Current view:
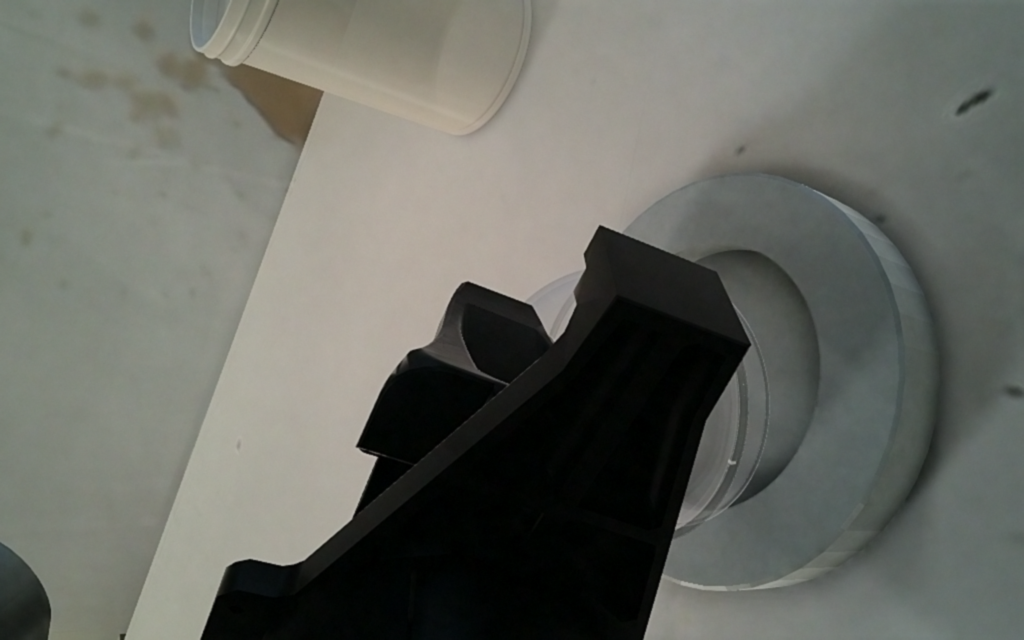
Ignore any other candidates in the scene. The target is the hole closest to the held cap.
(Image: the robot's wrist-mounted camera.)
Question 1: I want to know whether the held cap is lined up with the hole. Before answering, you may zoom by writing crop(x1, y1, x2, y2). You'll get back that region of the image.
crop(470, 130, 980, 640)
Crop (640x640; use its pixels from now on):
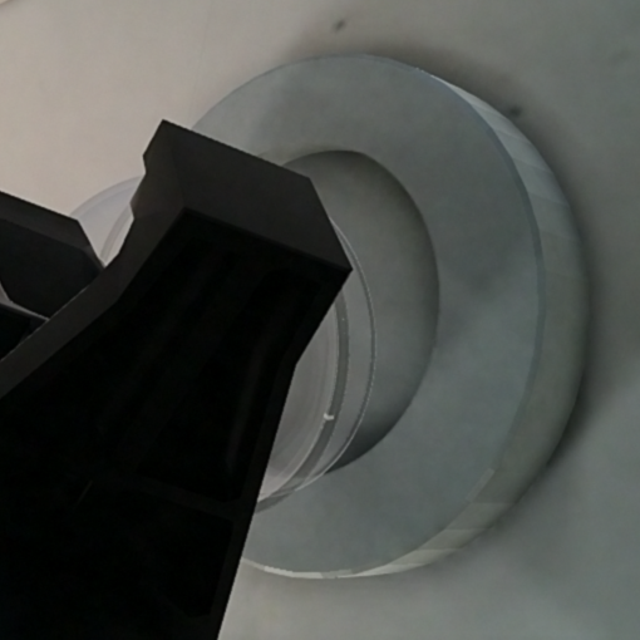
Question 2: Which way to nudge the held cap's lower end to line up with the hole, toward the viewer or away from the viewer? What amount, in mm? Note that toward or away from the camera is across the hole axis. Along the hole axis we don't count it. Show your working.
Leading end at [241, 336], hole at [284, 305]
Gap along the axis ≈ 6.0 mm
Pushed straight in, it lands at [257, 339]
Its miss has a component of 21.5 px away from the viewer
Scale that way ≈ 3.03 px/mm
Offset = 21.5 / 3.03 = 7.1 mm
=> Toward, 7.1 mm
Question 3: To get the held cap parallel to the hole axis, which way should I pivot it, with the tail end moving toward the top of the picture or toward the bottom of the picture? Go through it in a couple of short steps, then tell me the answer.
Leading end at [241, 336]
10 mm back along its center line: [214, 337]
If it were straight, that would be at [214, 332]
The difference has a component of 4.5 px toward the bottom of the picture
At about 4.0 px/mm, that's 4.5 / 4.0 = 1.1 mm
Its tail end leans asin(1.1 / 10) = 6° that way, so its leading end points toward the top of the picture
=> Up
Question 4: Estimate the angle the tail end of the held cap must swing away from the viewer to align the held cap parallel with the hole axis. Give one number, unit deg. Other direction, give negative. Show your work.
Leading end at [241, 336]
10 mm back along its center line: [214, 337]
If it were straight, that would be at [214, 332]
The difference has a component of 0.3 px toward the viewer
At about 2.94 px/mm, that's 0.3 / 2.94 = 0.1 mm
Its tail end leans asin(0.1 / 10) = 1° that way, so its leading end points away from the viewer
=> 1
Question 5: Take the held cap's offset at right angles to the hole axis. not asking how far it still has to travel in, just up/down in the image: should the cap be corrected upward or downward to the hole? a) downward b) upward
b
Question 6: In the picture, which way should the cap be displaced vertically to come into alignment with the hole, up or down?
Up
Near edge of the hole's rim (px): [437, 328]
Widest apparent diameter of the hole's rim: 339 px
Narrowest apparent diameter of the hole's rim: 268 px
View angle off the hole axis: 40 deg
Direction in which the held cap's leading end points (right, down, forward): [0.80, 0.05, 0.60]
